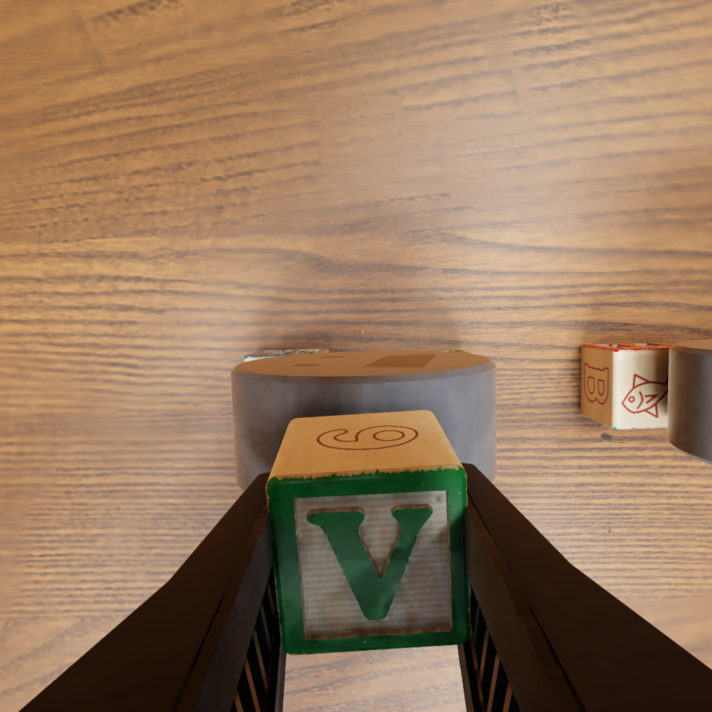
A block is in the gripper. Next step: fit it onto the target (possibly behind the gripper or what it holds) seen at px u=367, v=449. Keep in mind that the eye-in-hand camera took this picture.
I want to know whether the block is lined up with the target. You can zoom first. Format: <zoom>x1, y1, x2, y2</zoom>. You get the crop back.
<zoom>150, 280, 500, 630</zoom>
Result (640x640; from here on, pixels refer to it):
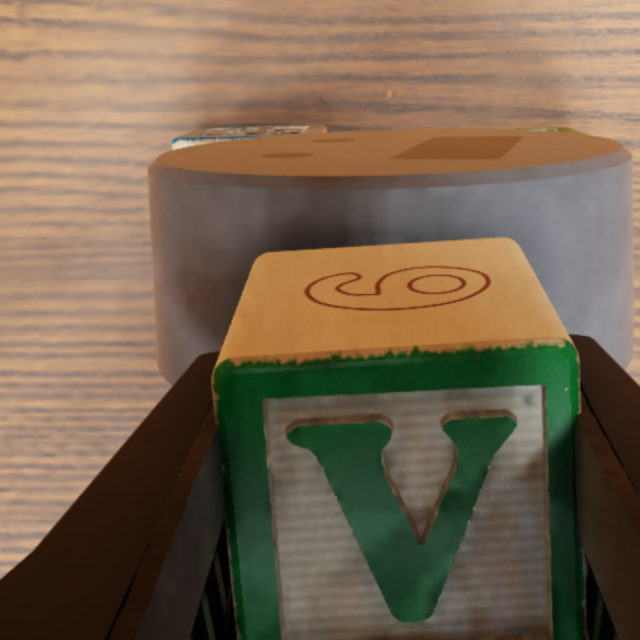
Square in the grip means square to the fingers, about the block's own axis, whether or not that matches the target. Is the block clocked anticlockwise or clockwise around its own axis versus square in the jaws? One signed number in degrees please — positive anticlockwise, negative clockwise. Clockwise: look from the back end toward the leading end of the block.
1
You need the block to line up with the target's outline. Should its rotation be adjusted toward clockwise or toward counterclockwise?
It should be adjusted toward clockwise.
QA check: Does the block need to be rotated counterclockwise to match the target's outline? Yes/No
No
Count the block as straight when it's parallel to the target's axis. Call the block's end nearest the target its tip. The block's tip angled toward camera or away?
toward
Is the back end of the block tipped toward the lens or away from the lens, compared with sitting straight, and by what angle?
Away from the lens, 5°
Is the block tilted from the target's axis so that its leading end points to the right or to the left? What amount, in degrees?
0°
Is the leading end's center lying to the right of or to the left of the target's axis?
left
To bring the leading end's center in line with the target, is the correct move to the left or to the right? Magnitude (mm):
1.1 mm right
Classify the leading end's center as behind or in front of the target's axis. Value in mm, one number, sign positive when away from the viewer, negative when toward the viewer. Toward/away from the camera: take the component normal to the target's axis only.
3.7
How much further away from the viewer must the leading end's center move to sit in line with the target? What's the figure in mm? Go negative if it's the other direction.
-3.7
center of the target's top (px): (398, 309)
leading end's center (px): (393, 368)
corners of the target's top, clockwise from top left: (322, 182), (465, 177), (471, 433), (332, 438)
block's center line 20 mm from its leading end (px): (400, 459)
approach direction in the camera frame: [0.00, -0.09, 1.00]
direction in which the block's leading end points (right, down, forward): [-0.01, -0.18, 0.98]
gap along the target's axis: 10.9 mm
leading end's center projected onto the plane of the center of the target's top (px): (391, 339)
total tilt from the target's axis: 5°
